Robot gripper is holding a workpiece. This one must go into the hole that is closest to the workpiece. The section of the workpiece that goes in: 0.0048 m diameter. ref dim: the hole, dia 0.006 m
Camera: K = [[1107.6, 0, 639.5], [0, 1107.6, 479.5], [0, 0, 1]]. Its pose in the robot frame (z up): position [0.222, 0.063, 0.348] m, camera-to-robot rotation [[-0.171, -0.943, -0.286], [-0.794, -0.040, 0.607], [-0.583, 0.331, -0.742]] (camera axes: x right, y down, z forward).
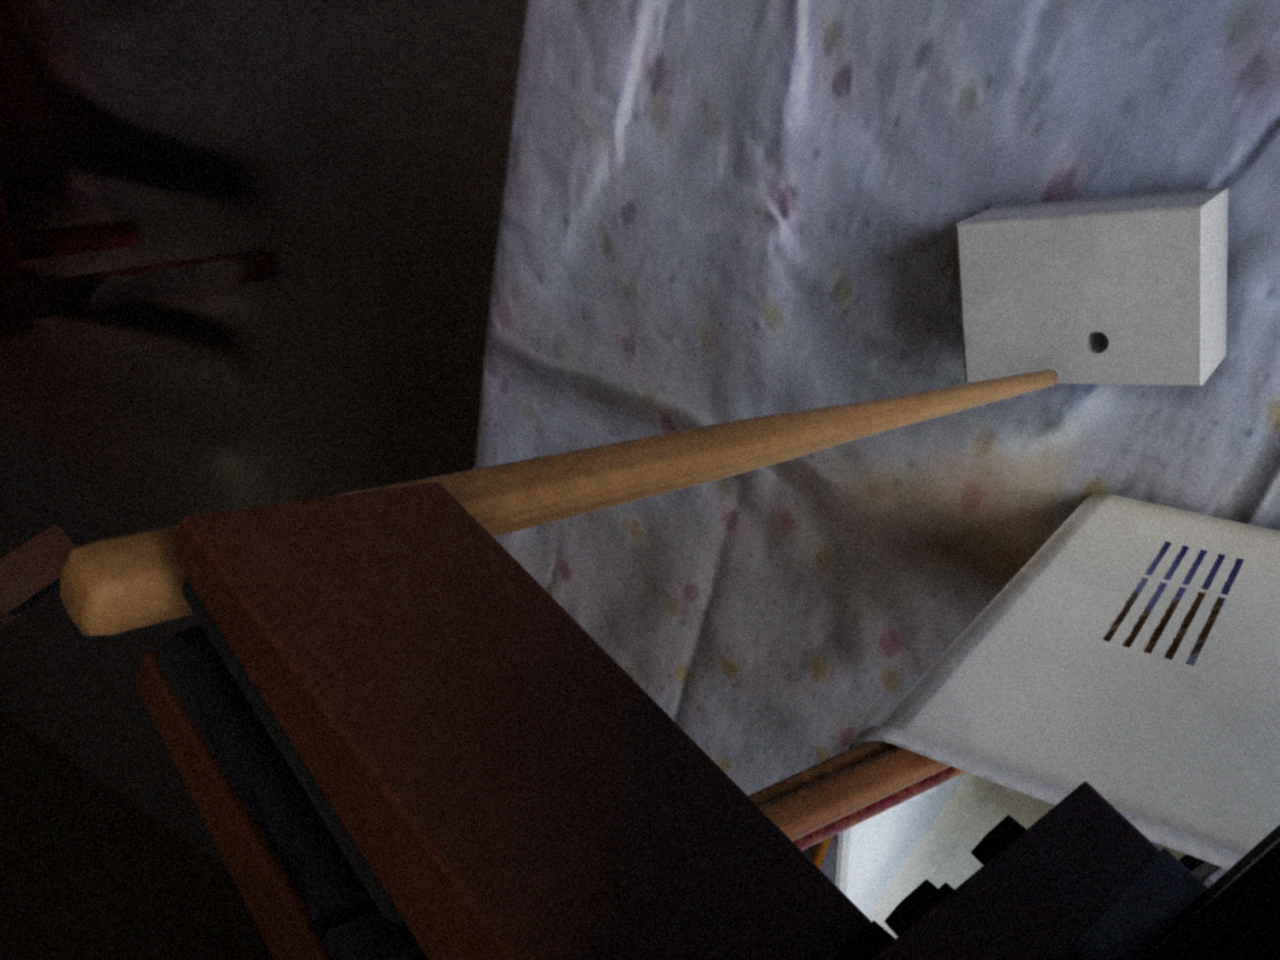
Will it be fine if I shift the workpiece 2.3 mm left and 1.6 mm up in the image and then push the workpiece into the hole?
No. That move goes the wrong way. Tilt the workpiece's back end 3.4° right and 10.4° down in the image, pivoting on its leading end. Move the workpiece 2.3 mm right and 1.6 mm up in the image. Then slide it straight in.

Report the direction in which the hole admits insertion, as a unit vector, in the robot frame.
[0.00, 0.00, -1.00]

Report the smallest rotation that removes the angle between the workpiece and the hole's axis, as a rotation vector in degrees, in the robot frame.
[1, -11, 0]

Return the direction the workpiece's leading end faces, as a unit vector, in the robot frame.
[-0.19, -0.02, -0.98]

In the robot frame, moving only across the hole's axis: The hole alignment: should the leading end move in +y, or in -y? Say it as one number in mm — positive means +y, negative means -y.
-2.6
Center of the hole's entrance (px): (1097, 342)
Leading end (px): (1051, 377)
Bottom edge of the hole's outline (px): (1095, 353)
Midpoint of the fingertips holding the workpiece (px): (299, 585)
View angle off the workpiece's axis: 18.7°
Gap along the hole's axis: 32.8 mm
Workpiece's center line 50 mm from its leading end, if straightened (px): (982, 436)
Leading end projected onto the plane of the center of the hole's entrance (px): (1087, 346)
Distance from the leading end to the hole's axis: 2.8 mm
